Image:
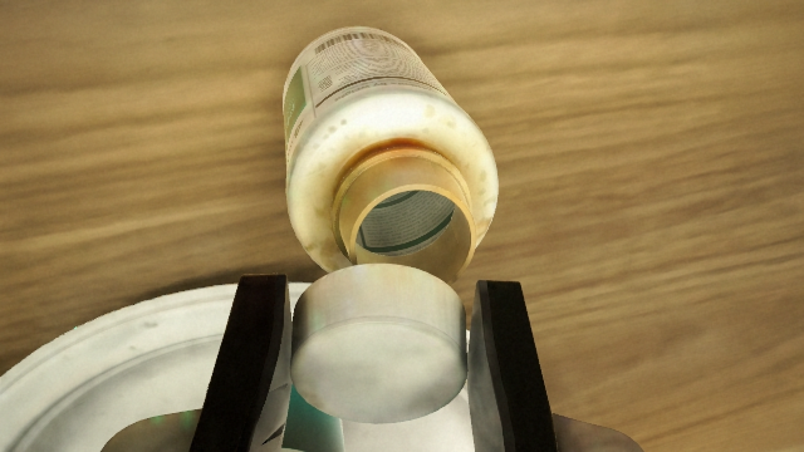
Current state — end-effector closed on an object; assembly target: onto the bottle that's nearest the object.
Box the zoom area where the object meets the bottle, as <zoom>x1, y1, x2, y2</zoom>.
<zoom>170, 62, 560, 452</zoom>
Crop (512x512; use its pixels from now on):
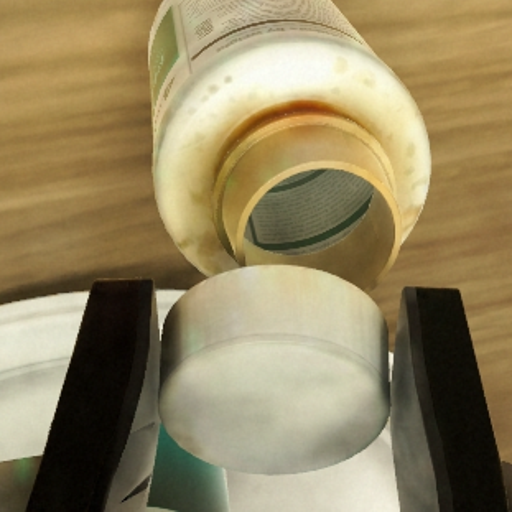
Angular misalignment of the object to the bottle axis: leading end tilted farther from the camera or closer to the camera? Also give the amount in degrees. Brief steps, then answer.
Leading end at [275, 339]
10 mm back along its center line: [274, 405]
If it were straight, that would be at [286, 386]
The difference has a component of 18.0 px farther from the camera
At about 7.1 px/mm, that's 18.0 / 7.1 = 2.5 mm
Its tail end leans asin(2.5 / 10) = 14° that way, so its leading end points closer to the camera
So: Closer, 14 deg
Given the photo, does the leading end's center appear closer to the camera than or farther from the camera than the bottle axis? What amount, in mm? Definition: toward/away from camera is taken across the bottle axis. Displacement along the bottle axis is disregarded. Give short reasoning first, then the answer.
Leading end at [275, 339], bottle at [320, 240]
Gap along the axis ≈ 10.1 mm
Pushed straight on, it lands at [265, 298]
Its miss has a component of 39.4 px farther from the camera
Scale that way ≈ 6.61 px/mm
Offset = 39.4 / 6.61 = 6.0 mm
So: Farther, 6.0 mm
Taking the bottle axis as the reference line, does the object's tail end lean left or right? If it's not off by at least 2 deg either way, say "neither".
Left
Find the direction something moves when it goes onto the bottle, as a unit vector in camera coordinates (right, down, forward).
[-0.16, -0.42, 0.89]
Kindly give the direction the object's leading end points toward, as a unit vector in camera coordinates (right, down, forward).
[-0.02, -0.68, 0.74]
